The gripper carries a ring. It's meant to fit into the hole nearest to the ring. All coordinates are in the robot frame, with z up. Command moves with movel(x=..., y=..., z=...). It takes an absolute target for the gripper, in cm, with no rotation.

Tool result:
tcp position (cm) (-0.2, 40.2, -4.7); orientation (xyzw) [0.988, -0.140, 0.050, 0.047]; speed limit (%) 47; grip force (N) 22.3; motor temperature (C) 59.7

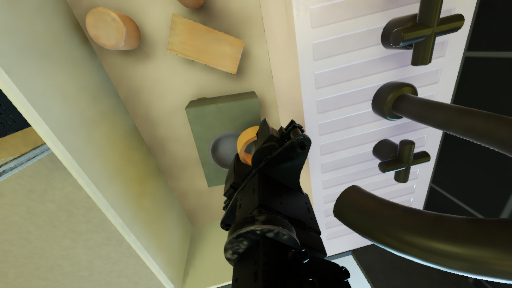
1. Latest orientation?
[0.988, -0.140, 0.050, 0.047]
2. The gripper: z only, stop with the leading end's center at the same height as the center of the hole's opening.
movel(x=-0.2, y=40.2, z=-5.7)
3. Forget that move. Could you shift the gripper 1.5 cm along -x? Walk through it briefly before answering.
Now at (-0.2, 40.2, -4.7)
Move by (-1.5, 0.0, 0.0)
x: -0.2 - 1.5 = -1.7
y: 40.2 + 0.0 = 40.2
z: -4.7 + 0.0 = -4.7
Answer: movel(x=-1.7, y=40.2, z=-4.7)
